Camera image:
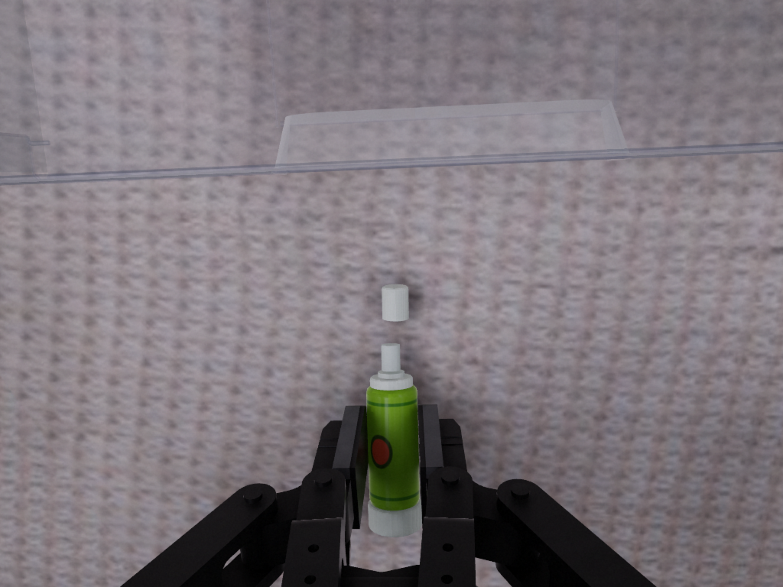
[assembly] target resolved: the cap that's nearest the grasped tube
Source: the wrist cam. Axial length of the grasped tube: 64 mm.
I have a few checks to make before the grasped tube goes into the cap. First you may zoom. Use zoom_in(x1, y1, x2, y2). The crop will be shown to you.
zoom_in(310, 290, 460, 440)
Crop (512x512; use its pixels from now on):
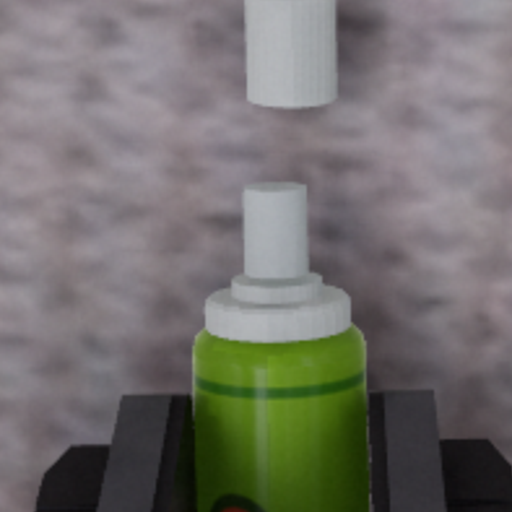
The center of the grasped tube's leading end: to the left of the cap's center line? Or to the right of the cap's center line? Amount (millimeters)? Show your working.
Leading end at (274,186), cap at (291,97)
Gap along the axis ≈ 8.1 mm
Pushed straight in, it lands at (273,108)
Its miss has a component of 18.6 px to the left
Scale that way ≈ 9.87 px/mm
Offset = 18.6 / 9.87 = 1.9 mm
Answer: 1.9 mm left
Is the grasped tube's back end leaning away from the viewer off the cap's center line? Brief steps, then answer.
Leading end at (274,186)
30 mm back along its center line: (283,478)
If it were straight, that would be at (279,466)
The difference has a component of 14.6 px toward the viewer
At about 3.94 px/mm, that's 14.6 / 3.94 = 3.7 mm
Its back end leans asin(3.7 / 30) = 7° that way, so its leading end points away from the viewer
Answer: No
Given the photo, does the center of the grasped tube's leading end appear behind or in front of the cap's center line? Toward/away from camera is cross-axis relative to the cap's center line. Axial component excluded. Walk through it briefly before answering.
Leading end at (274,186), cap at (291,97)
Gap along the axis ≈ 8.1 mm
Pushed straight in, it lands at (273,108)
Its miss has a component of 10.9 px toward the viewer
Scale that way ≈ 2.28 px/mm
Offset = 10.9 / 2.28 = 4.8 mm
Answer: In front
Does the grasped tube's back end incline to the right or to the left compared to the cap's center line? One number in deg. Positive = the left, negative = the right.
-1
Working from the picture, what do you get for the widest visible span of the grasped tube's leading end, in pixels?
63
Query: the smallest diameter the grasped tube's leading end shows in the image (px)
9
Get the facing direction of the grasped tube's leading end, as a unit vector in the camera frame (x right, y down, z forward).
[-0.03, -1.00, -0.07]
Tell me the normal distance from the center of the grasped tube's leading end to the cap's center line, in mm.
5.1
